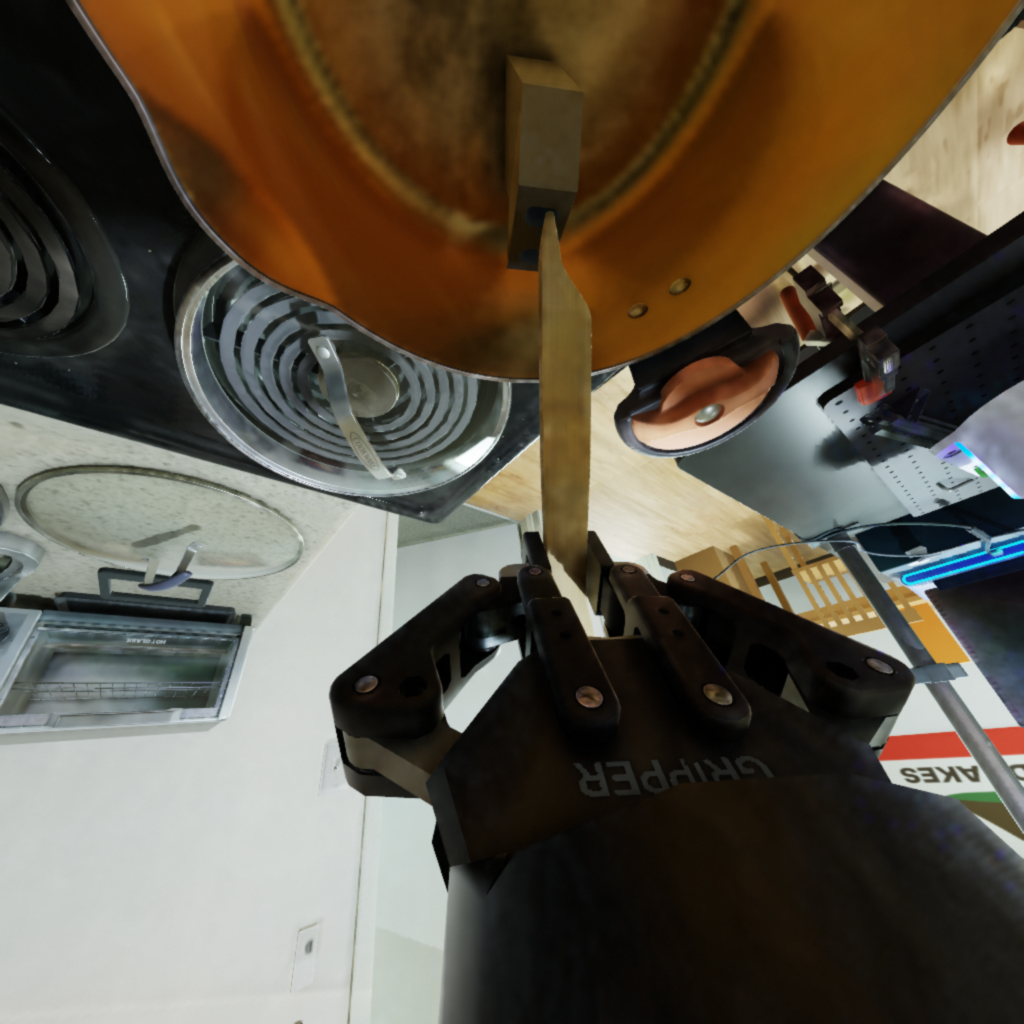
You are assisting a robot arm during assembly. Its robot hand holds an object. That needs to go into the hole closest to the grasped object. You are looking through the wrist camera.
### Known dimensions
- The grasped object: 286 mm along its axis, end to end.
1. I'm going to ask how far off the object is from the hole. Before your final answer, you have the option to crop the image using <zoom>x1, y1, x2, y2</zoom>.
<zoom>500, 160, 650, 310</zoom>
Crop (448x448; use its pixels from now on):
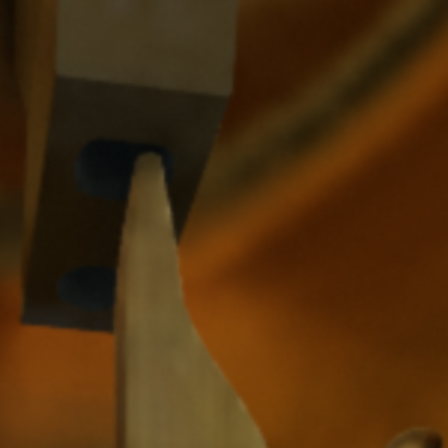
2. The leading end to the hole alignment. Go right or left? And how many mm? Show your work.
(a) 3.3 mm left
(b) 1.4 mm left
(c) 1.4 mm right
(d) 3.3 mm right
Leading end at (147, 163), hole at (124, 171)
Gap along the axis ≈ 1.4 mm
Pushed straight in, it lands at (147, 152)
Its miss has a component of 22.9 px right
Scale that way ≈ 7.0 px/mm
Offset = 22.9 / 7.0 = 3.3 mm
So: a
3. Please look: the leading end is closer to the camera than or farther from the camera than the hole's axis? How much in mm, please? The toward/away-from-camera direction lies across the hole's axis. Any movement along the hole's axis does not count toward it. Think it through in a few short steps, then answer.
Leading end at (147, 163), hole at (124, 171)
Gap along the axis ≈ 1.4 mm
Pushed straight in, it lands at (147, 152)
Its miss has a component of 19.1 px closer to the camera
Scale that way ≈ 4.98 px/mm
Offset = 19.1 / 4.98 = 3.8 mm
So: 3.8 mm closer
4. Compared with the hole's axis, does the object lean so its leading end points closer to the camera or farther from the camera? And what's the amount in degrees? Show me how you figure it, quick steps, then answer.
If it were straight, the object would be seen about 57° from end-on
It's seen about 52° from end-on
Its back end leans 57 - 52 = 5° closer to the camera, so its leading end points farther from the camera
So: 5 degrees farther
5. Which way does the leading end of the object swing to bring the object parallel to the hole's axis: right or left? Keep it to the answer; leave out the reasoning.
right
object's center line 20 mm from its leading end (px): (148, 305)
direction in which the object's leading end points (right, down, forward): [-0.01, -1.00, -0.01]
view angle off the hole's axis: 57 degrees
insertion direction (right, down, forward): [0.05, -0.99, -0.10]
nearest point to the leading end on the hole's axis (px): (123, 181)
